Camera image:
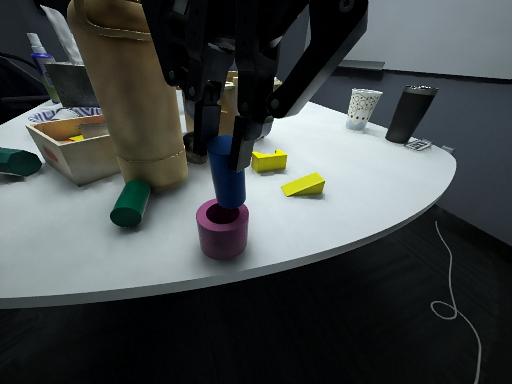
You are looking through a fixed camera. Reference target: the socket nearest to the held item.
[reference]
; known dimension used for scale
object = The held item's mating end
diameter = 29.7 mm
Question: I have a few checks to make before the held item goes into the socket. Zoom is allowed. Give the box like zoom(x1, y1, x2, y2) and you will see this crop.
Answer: zoom(170, 110, 300, 240)
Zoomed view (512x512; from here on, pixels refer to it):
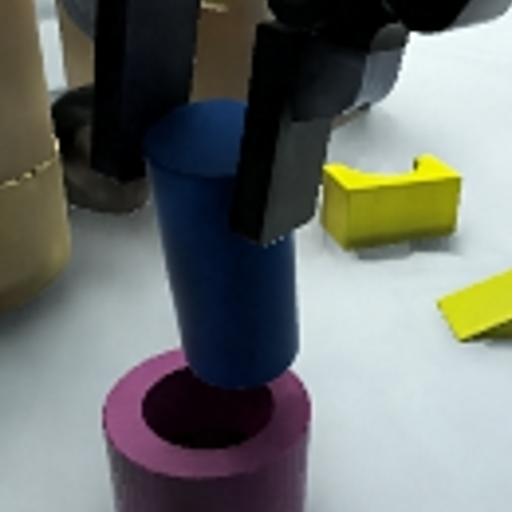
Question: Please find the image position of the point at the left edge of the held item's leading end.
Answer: (183, 351)
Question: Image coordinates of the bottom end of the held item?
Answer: (241, 346)
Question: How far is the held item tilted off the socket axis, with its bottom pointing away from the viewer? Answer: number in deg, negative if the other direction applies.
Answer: +10
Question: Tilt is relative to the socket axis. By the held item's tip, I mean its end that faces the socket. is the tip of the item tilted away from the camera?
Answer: yes
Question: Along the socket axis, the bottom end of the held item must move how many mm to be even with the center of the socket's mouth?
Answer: 13.7 mm
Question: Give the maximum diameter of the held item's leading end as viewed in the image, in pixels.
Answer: 116 px
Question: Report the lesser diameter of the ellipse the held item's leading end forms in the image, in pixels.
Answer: 84 px
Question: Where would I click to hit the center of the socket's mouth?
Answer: (208, 403)
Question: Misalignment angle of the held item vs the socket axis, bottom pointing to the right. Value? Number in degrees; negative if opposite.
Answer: +4
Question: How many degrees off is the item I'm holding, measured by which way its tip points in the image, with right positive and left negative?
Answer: 4°
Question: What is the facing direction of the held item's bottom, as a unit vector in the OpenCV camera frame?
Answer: [-0.02, 0.70, 0.71]
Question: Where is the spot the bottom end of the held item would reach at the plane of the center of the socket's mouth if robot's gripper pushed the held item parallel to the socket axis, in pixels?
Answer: (242, 388)
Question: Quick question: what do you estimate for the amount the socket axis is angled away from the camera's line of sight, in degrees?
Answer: 49°
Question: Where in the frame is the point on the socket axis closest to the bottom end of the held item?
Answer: (207, 361)
